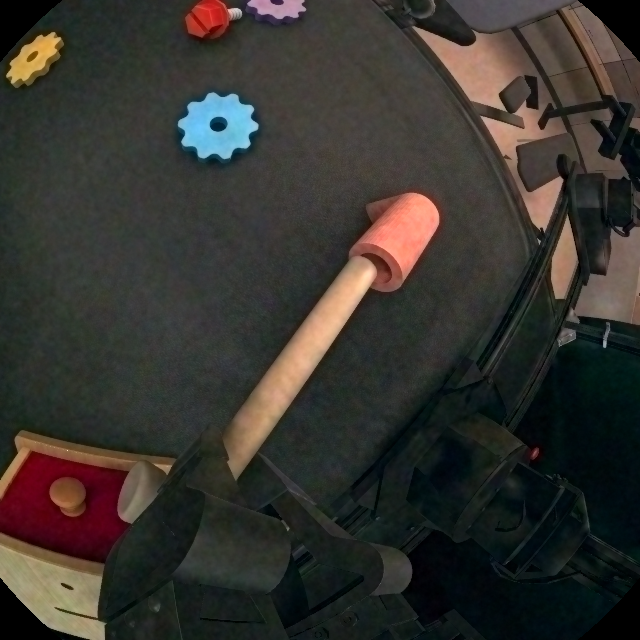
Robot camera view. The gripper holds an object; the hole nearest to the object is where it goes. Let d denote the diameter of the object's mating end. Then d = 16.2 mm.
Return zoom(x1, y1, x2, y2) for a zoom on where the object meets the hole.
zoom(230, 180, 410, 360)
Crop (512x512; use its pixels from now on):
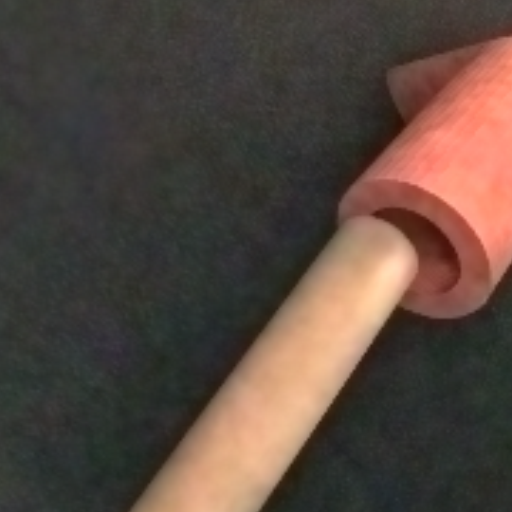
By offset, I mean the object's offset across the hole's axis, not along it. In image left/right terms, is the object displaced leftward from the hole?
Yes
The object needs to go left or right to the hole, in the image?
Right
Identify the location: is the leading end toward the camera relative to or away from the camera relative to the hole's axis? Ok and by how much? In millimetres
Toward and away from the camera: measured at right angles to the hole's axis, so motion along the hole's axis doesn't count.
Toward, 1.6 mm
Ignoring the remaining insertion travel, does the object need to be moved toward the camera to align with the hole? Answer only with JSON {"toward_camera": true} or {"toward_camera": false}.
{"toward_camera": false}
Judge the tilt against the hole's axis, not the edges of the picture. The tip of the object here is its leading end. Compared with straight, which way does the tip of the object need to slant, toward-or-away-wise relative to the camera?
Away from the camera
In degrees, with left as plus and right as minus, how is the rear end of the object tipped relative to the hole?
-4°
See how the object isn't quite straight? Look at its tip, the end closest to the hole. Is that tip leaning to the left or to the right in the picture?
Left
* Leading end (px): (383, 242)
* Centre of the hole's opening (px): (411, 252)
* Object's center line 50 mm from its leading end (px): (226, 471)
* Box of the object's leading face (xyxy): [346, 210, 421, 272]
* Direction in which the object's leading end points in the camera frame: [0.54, -0.77, 0.34]
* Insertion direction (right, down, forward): [0.57, -0.70, 0.43]
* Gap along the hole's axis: 3.6 mm
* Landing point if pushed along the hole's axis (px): (393, 230)
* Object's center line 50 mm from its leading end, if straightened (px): (214, 449)
